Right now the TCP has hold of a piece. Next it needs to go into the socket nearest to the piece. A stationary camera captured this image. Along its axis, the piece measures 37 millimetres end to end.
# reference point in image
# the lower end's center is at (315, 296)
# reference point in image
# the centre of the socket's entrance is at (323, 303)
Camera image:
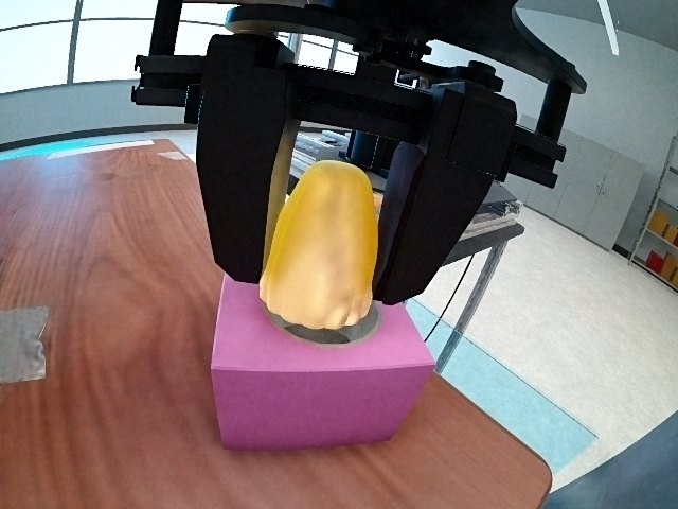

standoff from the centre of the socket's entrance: 2.5 mm
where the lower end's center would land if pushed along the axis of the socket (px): (314, 303)
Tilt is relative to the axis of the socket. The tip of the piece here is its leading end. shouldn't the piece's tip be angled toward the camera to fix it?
no
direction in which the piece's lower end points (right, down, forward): [-0.20, 0.90, 0.39]
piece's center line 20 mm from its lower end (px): (328, 229)
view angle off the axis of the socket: 53°
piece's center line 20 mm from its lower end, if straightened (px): (327, 231)
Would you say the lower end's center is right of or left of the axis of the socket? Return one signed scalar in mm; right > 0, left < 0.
-2.7
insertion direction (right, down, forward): [-0.19, 0.86, 0.47]
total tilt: 5°
